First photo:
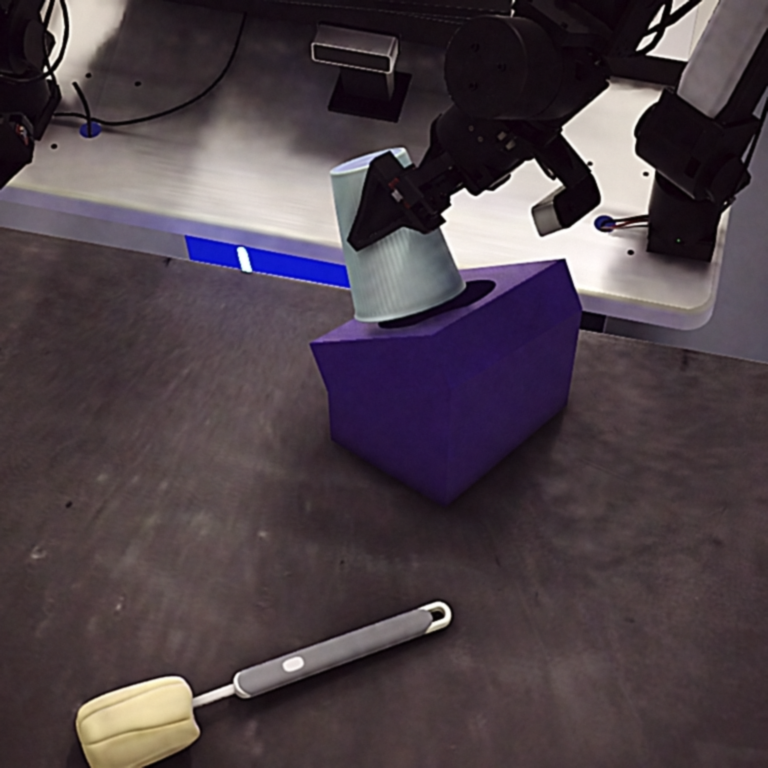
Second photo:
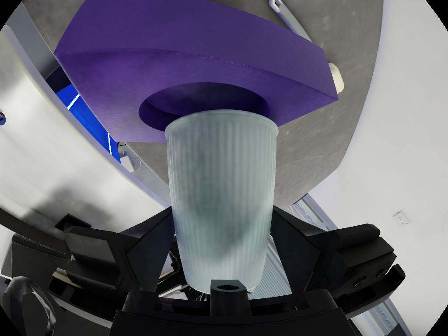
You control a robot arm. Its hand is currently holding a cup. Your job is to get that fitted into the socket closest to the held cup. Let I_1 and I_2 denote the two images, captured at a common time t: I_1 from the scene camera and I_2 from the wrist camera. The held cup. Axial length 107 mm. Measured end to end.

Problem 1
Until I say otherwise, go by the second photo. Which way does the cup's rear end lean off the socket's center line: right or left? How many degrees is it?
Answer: left, 1 degree
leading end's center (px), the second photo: [220, 134]
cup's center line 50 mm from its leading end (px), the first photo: [391, 236]
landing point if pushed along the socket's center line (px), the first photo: [415, 312]
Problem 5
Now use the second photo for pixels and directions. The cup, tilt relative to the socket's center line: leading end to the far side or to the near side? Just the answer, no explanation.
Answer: far side
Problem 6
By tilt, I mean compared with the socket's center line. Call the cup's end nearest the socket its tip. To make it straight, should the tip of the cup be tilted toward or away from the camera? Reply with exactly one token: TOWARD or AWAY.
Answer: TOWARD
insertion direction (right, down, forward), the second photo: [-0.03, -1.00, 0.10]
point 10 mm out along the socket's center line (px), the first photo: [432, 290]
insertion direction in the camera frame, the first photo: [0.34, 0.91, 0.25]
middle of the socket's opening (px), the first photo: [437, 303]
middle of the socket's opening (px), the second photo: [203, 117]
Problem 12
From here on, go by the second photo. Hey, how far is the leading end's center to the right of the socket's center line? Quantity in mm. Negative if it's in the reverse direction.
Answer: 12.0
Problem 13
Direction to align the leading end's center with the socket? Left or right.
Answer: left
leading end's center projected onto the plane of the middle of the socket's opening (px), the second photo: [220, 123]
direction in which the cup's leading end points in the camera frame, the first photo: [0.29, 0.92, 0.27]
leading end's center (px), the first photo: [411, 301]
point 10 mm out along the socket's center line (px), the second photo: [203, 131]
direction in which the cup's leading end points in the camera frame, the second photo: [-0.02, -0.99, 0.15]
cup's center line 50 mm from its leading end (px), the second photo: [221, 203]
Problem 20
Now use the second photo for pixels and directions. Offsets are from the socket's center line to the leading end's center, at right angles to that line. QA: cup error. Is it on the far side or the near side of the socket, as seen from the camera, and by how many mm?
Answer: Far side, 12.6 mm
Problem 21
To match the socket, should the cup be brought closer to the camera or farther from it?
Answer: Closer
